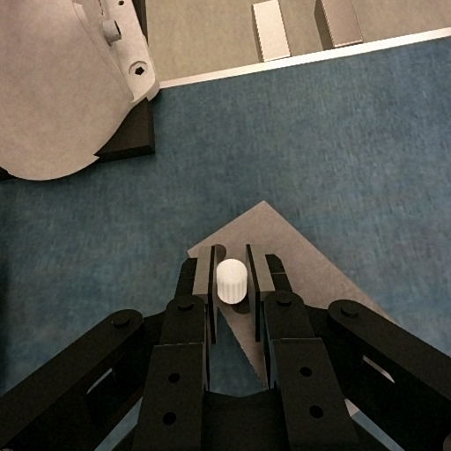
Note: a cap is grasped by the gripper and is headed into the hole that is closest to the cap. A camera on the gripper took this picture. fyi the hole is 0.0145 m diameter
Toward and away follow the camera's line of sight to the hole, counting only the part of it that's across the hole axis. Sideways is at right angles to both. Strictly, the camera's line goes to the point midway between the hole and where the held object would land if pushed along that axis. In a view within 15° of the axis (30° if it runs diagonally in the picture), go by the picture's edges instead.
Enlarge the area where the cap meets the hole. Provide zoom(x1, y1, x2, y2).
zoom(180, 240, 280, 340)
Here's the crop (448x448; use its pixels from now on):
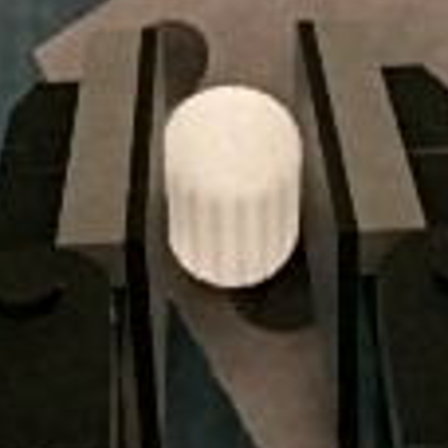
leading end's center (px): [232, 234]
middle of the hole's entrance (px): [290, 268]
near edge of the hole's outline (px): [324, 318]
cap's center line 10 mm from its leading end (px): [231, 183]
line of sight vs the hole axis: 34°
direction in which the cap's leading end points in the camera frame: [0.03, 0.67, 0.74]
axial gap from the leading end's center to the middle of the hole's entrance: 4.3 mm
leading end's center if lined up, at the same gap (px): [277, 248]
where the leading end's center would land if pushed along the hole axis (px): [246, 253]
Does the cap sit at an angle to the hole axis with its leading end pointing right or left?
left
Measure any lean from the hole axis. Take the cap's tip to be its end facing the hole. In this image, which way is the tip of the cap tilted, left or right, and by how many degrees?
Left, 17 degrees
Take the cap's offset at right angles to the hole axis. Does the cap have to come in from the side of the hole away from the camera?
Yes
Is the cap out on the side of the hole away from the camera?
Yes
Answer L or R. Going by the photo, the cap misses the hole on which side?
L
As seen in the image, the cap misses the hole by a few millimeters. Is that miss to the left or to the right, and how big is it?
To the left, 3.0 mm
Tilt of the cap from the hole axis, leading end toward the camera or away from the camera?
away
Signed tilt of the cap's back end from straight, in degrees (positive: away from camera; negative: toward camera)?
-10°
